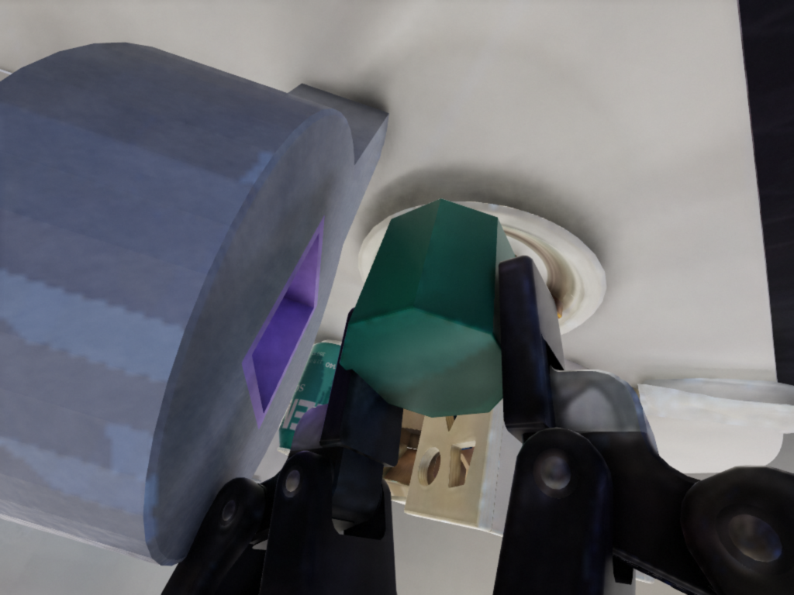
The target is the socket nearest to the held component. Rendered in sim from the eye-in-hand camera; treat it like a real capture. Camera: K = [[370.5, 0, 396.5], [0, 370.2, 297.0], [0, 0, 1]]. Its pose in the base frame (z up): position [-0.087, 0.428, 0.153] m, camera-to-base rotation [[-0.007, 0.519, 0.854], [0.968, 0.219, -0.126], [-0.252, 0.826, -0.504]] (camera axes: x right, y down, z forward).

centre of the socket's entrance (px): [290, 325]
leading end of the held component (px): [367, 284]
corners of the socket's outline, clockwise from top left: [319, 232], [313, 307], [263, 414], [251, 355]
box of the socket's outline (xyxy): [251, 232, 319, 414]
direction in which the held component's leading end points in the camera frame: [-0.95, -0.31, -0.02]
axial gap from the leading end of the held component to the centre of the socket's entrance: 18.0 mm
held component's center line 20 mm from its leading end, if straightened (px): [440, 308]
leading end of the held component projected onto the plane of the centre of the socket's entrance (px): [300, 262]
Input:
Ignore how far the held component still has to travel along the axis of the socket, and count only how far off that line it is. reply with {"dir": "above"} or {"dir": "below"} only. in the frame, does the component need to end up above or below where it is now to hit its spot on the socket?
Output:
{"dir": "below"}
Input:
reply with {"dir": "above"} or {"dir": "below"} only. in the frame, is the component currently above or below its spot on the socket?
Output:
{"dir": "above"}
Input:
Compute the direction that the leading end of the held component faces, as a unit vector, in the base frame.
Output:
[-0.17, -0.98, -0.01]
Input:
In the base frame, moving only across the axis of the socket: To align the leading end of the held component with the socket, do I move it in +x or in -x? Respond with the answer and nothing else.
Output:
+x
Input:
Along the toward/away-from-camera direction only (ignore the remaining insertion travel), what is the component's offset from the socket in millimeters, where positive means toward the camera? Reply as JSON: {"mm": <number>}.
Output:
{"mm": 13.7}
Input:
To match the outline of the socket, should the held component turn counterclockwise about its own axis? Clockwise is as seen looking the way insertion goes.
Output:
yes
